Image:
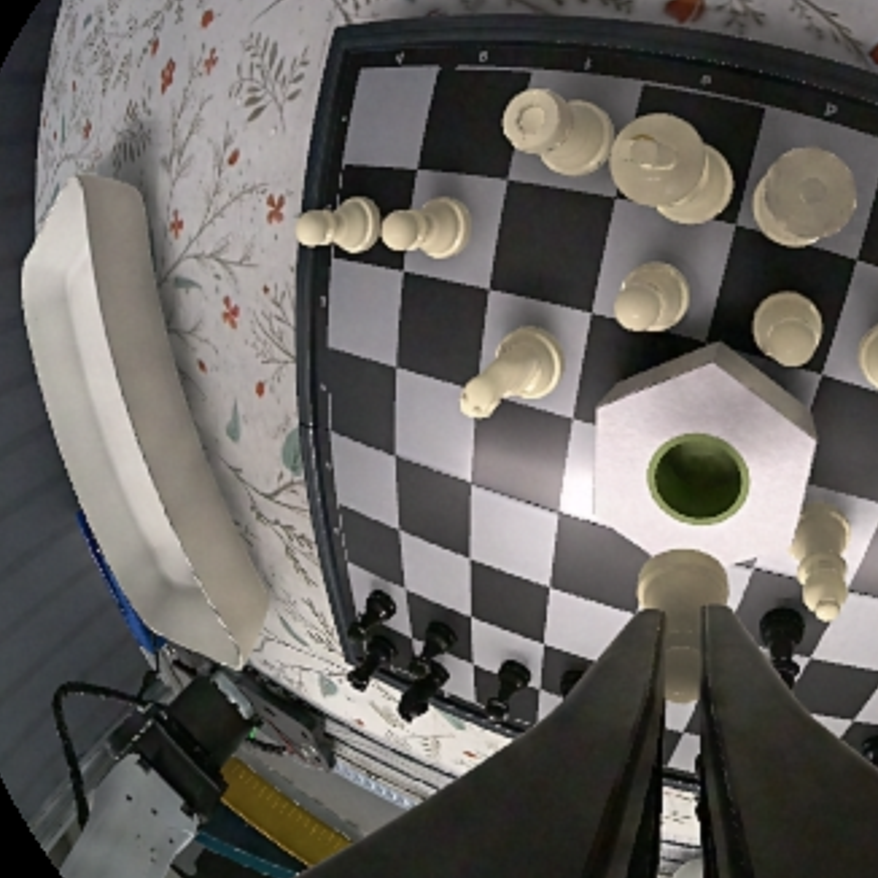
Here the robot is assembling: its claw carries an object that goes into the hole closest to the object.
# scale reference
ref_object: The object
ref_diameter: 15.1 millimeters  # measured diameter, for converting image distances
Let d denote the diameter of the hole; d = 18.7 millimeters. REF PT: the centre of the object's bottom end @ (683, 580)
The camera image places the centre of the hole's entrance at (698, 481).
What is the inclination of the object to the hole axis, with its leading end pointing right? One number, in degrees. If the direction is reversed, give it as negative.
-8.9

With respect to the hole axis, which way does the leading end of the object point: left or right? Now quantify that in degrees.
left, 8.9°

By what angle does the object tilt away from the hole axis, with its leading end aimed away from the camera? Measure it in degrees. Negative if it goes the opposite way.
-4.7

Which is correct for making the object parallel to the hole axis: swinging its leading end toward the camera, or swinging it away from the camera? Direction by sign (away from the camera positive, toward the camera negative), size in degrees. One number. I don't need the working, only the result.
4.7

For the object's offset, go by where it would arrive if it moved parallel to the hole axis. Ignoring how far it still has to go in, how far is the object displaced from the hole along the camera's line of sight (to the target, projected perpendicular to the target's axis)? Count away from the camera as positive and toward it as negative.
+3.8 mm
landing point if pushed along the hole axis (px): (702, 498)
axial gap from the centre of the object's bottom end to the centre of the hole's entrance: 29.0 mm
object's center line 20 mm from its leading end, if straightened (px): (662, 666)
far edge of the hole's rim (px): (689, 517)
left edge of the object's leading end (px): (638, 574)
